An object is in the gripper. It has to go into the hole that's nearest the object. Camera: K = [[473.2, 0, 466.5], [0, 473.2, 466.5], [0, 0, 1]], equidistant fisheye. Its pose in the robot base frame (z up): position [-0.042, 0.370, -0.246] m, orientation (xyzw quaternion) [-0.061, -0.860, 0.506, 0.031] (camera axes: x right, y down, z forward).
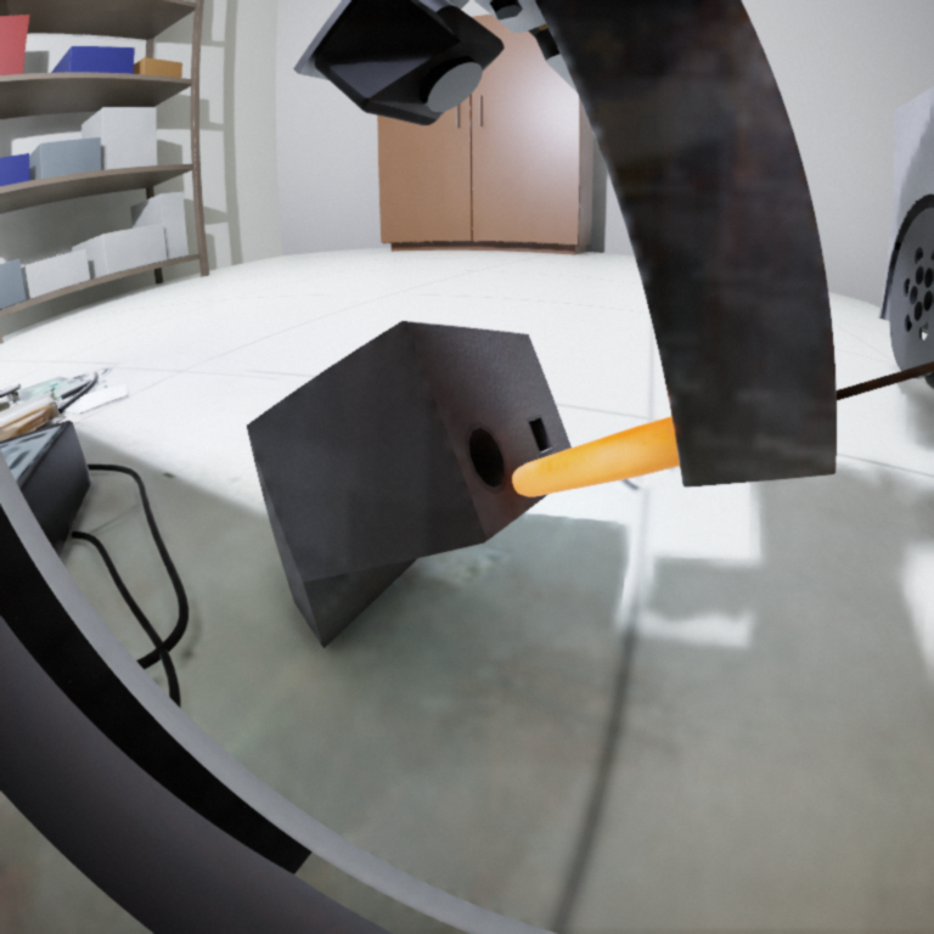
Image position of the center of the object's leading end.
[519, 482]
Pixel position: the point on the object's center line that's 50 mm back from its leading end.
[765, 415]
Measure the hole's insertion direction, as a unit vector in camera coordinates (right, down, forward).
[-0.80, 0.28, 0.53]
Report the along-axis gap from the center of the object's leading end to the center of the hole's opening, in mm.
1.4 mm
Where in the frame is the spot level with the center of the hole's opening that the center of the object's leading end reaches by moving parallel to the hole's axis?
[513, 484]
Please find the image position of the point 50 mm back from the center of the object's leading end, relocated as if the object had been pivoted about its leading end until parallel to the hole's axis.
[761, 404]
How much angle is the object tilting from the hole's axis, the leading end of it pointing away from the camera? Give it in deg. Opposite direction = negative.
4
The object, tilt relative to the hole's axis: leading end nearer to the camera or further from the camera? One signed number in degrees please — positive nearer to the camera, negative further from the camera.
-4
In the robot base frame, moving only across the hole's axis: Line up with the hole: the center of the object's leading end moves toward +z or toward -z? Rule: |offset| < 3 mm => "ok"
+z
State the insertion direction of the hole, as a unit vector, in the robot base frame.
[0.75, -0.43, -0.50]
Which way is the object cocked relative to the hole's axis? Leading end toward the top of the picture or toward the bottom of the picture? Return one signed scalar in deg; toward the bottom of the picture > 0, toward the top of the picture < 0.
-2
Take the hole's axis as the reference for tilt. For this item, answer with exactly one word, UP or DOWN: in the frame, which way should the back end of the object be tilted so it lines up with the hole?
UP
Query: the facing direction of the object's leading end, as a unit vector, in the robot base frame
[0.72, -0.50, -0.48]
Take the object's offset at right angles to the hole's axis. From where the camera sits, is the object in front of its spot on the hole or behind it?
behind
